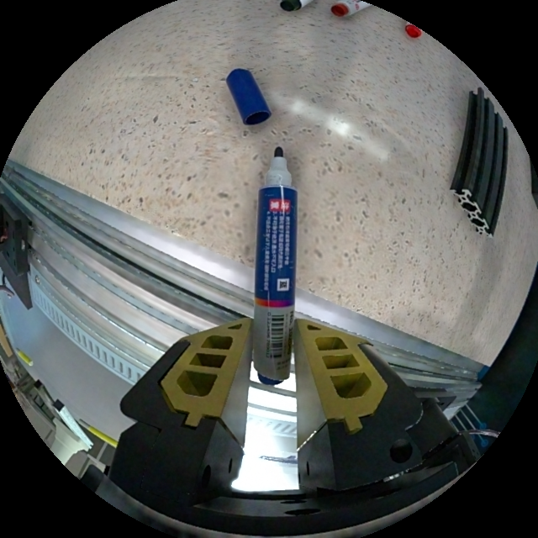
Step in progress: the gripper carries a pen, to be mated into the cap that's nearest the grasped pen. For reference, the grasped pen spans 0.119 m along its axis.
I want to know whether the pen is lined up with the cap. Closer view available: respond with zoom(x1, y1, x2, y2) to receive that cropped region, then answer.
zoom(190, 90, 320, 220)
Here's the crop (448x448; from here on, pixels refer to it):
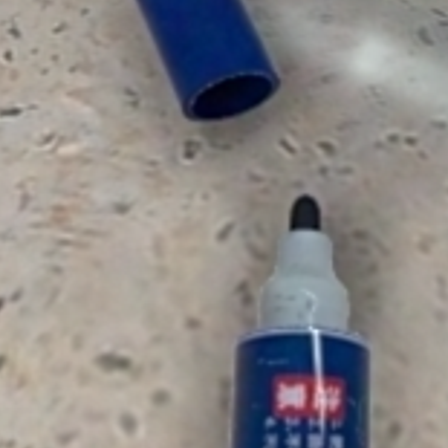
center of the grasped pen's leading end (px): [305, 195]
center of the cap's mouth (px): [231, 97]
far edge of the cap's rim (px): [239, 112]
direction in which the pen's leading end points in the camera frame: [0.03, -0.99, -0.10]
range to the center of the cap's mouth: 10.9 cm
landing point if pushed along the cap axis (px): [259, 88]
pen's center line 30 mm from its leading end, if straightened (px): [377, 384]

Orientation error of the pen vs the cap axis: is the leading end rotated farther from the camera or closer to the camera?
farther

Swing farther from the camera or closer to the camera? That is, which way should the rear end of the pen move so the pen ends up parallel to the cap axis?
farther

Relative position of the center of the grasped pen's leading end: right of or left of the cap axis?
right
